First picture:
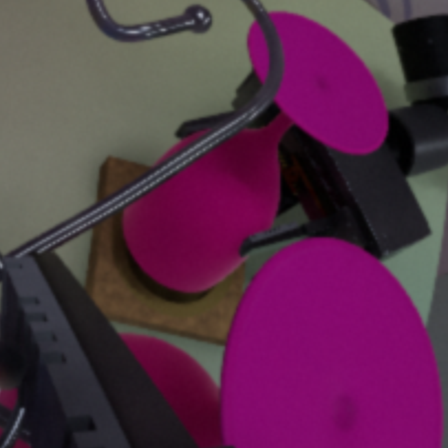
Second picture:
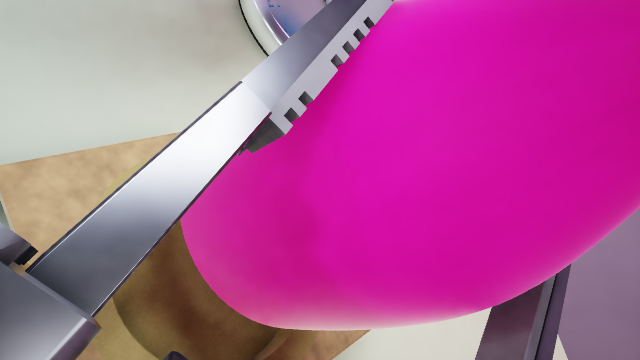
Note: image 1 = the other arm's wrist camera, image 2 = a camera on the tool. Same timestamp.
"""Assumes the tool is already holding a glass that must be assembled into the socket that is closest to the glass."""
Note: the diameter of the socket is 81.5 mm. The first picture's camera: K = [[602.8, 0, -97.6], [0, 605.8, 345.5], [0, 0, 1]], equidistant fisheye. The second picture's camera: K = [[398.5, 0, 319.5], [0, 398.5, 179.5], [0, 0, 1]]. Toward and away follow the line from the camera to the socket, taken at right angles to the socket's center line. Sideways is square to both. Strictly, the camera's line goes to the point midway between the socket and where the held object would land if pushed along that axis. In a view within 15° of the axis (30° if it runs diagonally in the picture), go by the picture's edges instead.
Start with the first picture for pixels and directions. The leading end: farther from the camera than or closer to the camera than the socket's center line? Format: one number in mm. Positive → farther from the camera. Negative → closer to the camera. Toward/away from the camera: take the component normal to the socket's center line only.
-14.3
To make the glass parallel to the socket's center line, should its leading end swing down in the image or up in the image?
Up
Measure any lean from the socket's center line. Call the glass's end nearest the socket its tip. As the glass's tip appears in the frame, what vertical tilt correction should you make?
Tip tilted up
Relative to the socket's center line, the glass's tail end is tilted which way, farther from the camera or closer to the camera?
Farther
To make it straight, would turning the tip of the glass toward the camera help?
No
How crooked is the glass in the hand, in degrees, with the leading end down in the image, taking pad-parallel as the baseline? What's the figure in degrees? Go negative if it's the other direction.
0
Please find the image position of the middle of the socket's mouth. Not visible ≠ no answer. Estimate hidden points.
[176, 246]
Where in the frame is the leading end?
[179, 233]
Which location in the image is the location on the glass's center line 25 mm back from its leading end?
[195, 216]
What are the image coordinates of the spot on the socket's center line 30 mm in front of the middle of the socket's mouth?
[194, 235]
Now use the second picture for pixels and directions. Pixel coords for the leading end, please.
[294, 205]
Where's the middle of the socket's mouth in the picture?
[223, 260]
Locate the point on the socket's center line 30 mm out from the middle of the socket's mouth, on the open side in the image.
[253, 240]
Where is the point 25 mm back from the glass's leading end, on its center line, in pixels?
[340, 188]
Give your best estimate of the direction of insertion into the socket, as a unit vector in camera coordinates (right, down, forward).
[-0.53, 0.39, 0.76]
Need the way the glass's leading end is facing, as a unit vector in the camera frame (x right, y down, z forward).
[-0.59, 0.25, 0.76]
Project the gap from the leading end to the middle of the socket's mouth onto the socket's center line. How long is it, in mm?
39.9 mm
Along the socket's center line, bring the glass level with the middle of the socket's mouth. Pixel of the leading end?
[249, 237]
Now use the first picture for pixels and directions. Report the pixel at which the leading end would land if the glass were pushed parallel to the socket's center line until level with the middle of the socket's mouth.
[157, 248]
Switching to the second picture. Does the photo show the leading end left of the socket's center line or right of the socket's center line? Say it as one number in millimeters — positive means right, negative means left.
10.5
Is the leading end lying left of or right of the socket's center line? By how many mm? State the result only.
10.5 mm right
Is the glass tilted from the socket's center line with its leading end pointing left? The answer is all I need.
Yes
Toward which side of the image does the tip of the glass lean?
Left
